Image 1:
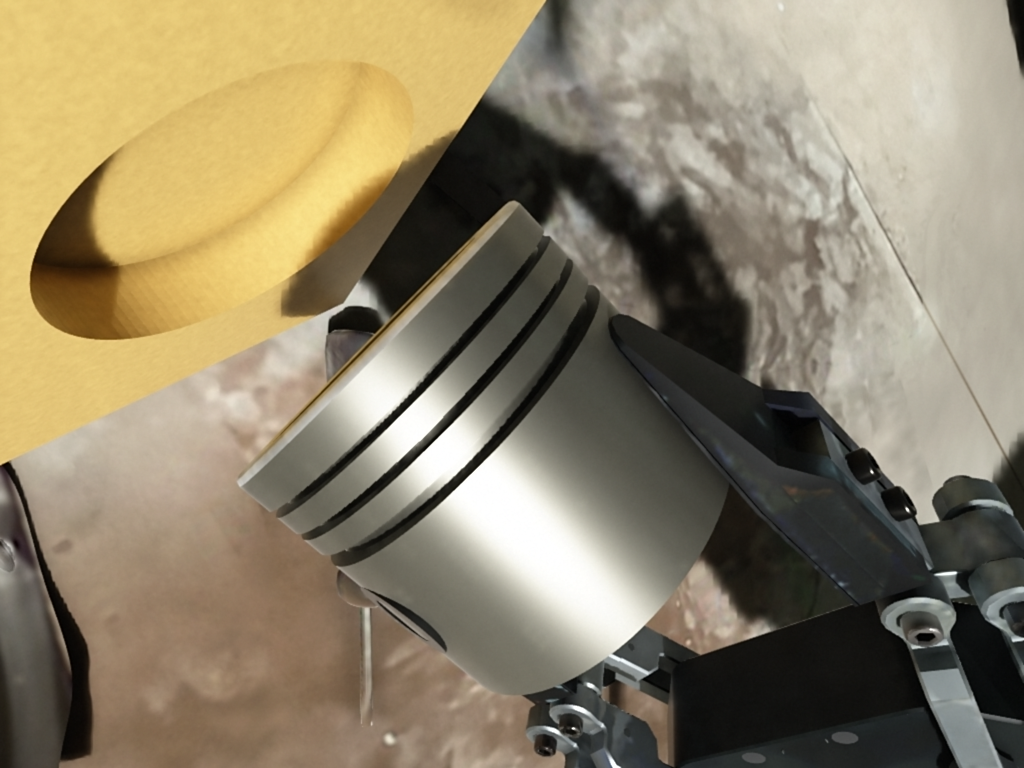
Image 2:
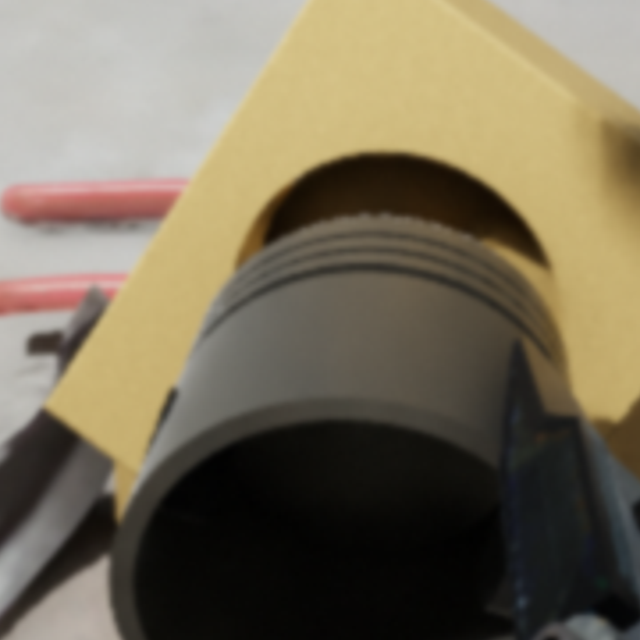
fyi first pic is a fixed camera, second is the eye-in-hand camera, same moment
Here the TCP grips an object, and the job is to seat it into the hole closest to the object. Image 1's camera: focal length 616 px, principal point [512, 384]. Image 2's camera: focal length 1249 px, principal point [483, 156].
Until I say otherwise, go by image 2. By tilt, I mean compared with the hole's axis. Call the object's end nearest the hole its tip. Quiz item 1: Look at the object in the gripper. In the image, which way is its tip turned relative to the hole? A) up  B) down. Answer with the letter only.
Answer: A
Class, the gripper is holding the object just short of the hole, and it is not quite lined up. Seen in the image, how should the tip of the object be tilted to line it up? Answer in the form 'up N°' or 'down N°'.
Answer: down 11°
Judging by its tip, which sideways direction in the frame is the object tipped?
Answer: Left
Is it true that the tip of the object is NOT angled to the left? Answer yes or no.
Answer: no
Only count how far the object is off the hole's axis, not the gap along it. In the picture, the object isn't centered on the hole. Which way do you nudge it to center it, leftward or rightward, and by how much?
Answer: Leftward, 5 mm
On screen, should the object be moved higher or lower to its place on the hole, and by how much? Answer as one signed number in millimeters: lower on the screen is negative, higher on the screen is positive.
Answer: +2 mm
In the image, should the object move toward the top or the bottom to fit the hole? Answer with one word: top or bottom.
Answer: top
